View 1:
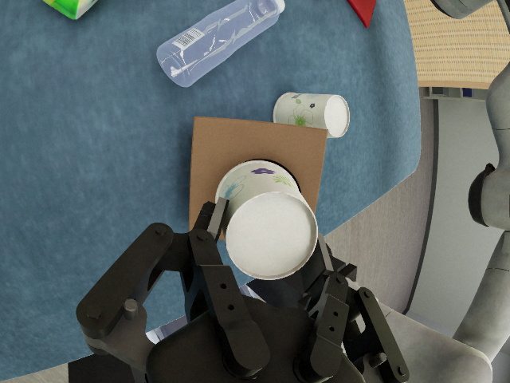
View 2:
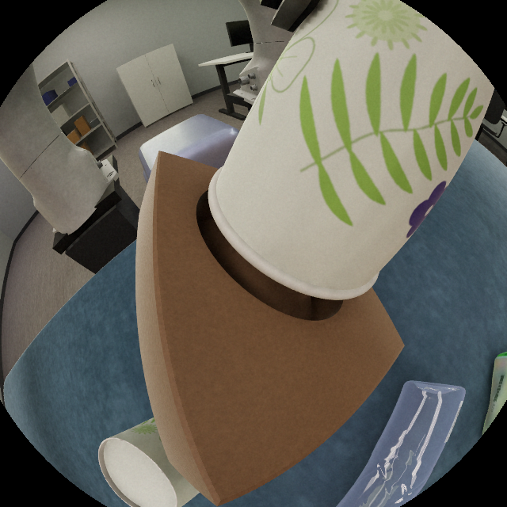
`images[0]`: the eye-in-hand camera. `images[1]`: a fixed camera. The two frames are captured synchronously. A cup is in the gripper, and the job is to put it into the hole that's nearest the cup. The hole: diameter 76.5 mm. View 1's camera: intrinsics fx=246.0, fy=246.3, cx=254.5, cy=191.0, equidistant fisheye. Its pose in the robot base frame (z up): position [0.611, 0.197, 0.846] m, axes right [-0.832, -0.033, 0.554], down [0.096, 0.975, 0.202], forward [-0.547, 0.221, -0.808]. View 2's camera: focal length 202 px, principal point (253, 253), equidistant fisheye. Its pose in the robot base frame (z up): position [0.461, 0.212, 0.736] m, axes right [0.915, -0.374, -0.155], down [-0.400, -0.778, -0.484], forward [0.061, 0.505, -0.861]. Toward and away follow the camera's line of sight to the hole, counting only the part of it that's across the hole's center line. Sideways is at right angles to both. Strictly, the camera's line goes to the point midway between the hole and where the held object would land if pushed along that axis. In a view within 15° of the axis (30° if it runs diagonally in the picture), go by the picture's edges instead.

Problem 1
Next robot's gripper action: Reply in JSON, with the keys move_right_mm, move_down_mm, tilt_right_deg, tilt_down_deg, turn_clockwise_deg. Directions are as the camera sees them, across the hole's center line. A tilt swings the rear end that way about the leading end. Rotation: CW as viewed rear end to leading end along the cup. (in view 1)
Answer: {"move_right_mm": 0.2, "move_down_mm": 0.2, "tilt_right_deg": -16, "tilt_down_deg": 2, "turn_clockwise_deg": 0}
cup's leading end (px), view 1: (257, 202)
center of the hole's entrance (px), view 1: (261, 198)
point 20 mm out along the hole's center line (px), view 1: (257, 204)
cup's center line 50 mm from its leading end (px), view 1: (265, 219)
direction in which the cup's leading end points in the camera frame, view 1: [-0.09, -0.19, 0.98]
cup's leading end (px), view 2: (304, 215)
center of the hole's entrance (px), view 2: (282, 240)
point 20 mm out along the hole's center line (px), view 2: (312, 205)
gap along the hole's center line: 15.1 mm
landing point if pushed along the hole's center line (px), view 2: (282, 240)
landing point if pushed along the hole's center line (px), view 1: (260, 197)

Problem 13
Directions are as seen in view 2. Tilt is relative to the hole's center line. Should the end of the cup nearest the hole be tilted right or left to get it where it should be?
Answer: left

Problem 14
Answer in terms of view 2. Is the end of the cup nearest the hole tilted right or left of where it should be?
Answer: right
